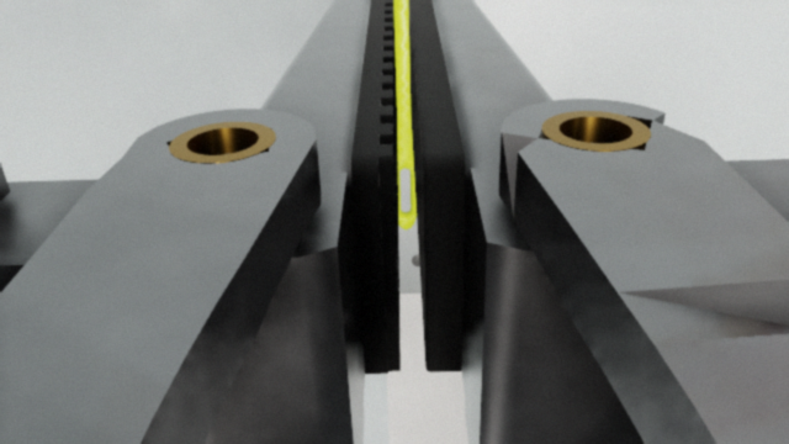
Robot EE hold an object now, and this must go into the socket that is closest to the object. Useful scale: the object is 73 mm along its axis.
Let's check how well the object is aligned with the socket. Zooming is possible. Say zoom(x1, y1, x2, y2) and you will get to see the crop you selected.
zoom(280, 50, 530, 300)
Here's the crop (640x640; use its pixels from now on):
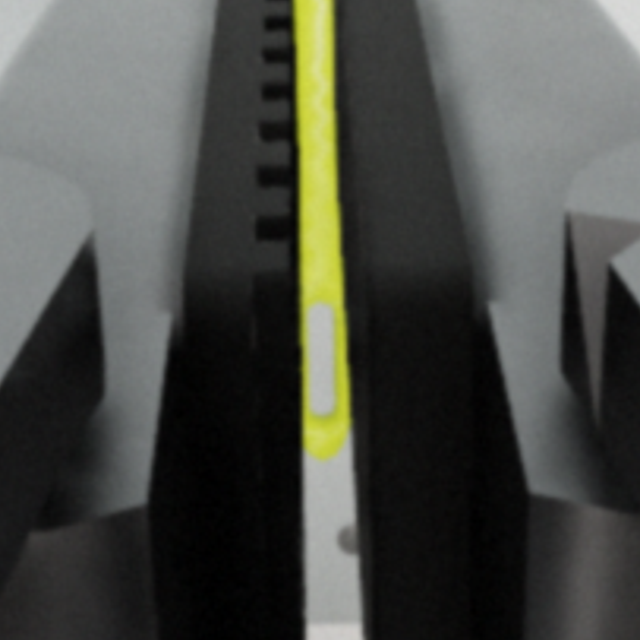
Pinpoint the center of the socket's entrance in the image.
[379, 538]
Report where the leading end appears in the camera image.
[323, 457]
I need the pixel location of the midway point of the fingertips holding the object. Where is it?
[314, 15]
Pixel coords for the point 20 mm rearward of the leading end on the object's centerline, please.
[317, 183]
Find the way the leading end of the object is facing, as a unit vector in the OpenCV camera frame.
[0.03, 0.87, 0.49]
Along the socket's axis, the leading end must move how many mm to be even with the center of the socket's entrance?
6.8 mm
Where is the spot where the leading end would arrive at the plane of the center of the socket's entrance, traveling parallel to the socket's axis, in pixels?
[324, 542]
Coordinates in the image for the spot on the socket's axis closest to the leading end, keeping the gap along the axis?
[379, 453]
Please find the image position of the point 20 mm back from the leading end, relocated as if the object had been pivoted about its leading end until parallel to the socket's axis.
[318, 181]
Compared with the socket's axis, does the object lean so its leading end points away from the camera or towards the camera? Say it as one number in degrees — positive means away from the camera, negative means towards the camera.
1
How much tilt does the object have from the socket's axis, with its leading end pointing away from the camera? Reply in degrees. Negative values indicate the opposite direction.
1
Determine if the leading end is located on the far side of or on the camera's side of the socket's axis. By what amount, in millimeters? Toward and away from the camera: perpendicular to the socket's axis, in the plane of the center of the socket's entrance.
0.5 mm to the camera's side
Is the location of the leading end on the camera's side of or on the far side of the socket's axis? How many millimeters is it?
0.5 mm to the camera's side
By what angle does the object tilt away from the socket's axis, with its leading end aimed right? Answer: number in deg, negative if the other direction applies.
0
